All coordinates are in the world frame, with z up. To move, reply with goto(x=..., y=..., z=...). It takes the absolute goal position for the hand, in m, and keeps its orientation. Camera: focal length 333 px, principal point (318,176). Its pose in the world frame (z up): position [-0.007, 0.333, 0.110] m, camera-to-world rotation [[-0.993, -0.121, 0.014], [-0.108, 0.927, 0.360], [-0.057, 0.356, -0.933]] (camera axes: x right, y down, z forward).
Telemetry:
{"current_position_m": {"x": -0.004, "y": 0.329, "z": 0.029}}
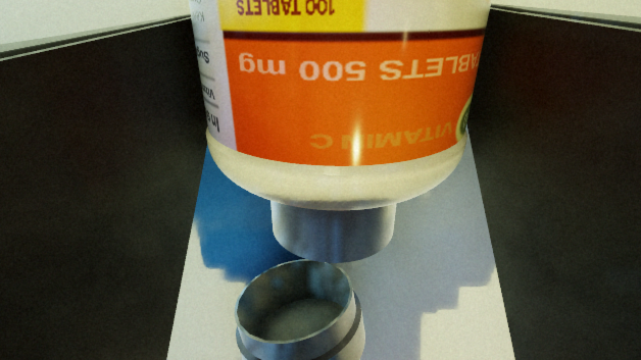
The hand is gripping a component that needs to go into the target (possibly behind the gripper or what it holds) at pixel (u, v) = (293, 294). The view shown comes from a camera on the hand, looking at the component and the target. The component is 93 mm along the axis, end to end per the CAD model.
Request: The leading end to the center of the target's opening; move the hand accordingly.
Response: goto(x=0.005, y=0.357, z=0.026)
